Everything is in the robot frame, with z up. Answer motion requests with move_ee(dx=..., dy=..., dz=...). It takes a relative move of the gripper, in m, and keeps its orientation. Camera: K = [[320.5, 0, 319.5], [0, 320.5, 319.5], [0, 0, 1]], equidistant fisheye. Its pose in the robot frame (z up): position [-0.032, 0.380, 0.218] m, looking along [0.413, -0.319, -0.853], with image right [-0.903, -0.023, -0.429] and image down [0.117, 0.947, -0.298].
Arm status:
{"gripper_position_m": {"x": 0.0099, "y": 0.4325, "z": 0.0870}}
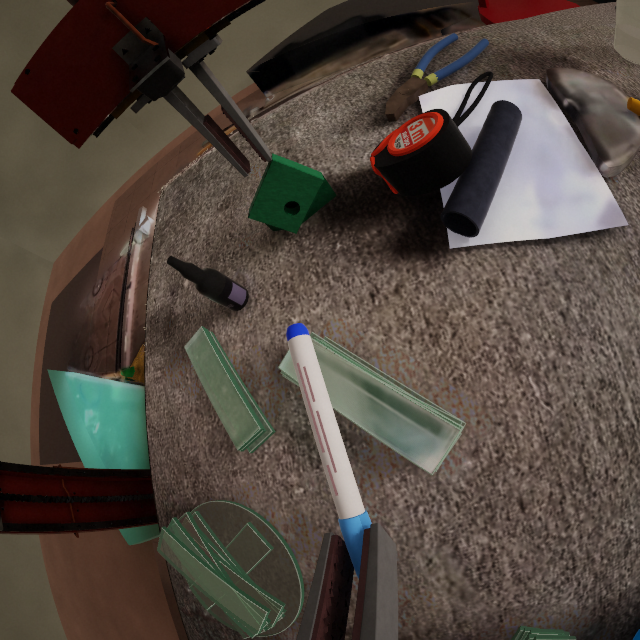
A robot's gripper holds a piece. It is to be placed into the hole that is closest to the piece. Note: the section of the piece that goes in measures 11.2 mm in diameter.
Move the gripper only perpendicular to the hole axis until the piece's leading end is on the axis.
move_ee(dx=-0.0044, dy=0.0006, dz=-0.0058)

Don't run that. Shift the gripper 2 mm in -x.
move_ee(dx=-0.0020, dy=0.0000, dz=0.0000)
